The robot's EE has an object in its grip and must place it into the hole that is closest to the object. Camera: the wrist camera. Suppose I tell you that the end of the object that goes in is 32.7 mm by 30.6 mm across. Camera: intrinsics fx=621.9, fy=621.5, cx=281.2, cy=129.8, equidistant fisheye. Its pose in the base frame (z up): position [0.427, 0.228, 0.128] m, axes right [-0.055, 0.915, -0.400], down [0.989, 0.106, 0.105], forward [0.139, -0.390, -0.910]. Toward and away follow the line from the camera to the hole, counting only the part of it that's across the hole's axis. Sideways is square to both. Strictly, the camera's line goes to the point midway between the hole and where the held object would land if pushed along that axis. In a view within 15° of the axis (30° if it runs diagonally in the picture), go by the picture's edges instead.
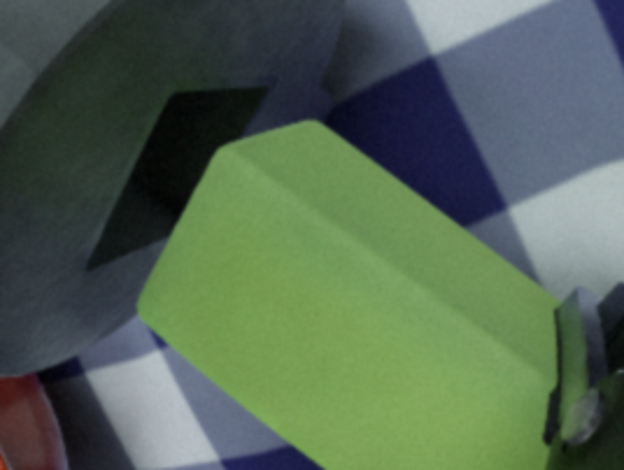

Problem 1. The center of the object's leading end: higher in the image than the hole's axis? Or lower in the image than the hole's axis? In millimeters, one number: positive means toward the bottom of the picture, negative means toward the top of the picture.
-0.4

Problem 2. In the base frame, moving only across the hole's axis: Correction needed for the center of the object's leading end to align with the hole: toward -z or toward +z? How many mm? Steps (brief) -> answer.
Move toward the bottom of the picture ≈ 0.4 mm, along [0.77, -0.43, 0.47]
Move away from the viewer ≈ 5.4 mm, along [0.41, -0.23, -0.88]
z: 0.4 × 0.47 + 5.4 × -0.88 = -4.6 mm
Answer: 4.6 mm -z

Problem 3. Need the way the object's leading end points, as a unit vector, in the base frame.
[-0.49, -0.87, 0.01]

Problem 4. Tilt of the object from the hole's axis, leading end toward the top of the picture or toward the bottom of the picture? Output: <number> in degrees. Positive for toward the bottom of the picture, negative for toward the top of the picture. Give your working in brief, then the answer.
Leading end at (220, 203)
50 mm back along its center line: (481, 401)
If it were straight, that would be at (480, 404)
The difference has a component of 2.4 px toward the top of the picture
At about 6.78 px/mm, that's 2.4 / 6.78 = 0.4 mm
Its rear end leans asin(0.4 / 50) = 0° that way
Answer: 0

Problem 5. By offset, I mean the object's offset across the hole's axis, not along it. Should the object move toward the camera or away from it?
away

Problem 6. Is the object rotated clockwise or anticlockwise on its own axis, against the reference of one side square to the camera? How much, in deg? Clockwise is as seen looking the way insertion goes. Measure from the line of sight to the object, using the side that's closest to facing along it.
30 degrees anticlockwise

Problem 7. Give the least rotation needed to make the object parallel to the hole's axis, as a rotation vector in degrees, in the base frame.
[1, 0, 0]

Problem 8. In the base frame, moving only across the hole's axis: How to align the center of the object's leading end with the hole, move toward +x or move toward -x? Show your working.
Move toward the bottom of the picture ≈ 0.4 mm, along [0.77, -0.43, 0.47]
Move away from the viewer ≈ 5.4 mm, along [0.41, -0.23, -0.88]
x: 0.4 × 0.77 + 5.4 × 0.41 = 2.5 mm
Answer: +x

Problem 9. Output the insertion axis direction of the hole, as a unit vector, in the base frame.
[-0.49, -0.87, 0.00]

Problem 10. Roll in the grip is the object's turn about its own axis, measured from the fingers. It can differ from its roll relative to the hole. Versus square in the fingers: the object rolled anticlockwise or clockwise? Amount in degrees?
1 degree anticlockwise

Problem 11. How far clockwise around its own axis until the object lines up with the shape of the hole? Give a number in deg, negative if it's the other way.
2

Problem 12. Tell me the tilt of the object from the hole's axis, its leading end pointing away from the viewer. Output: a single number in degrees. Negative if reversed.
-1
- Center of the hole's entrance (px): (180, 173)
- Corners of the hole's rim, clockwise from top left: (171, 93), (271, 83), (187, 227), (80, 275)
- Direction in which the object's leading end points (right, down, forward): [-0.78, -0.57, 0.26]
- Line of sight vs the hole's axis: 69 degrees
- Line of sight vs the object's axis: 75 degrees
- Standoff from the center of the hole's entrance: 10.3 mm
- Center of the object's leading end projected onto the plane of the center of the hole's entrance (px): (173, 164)
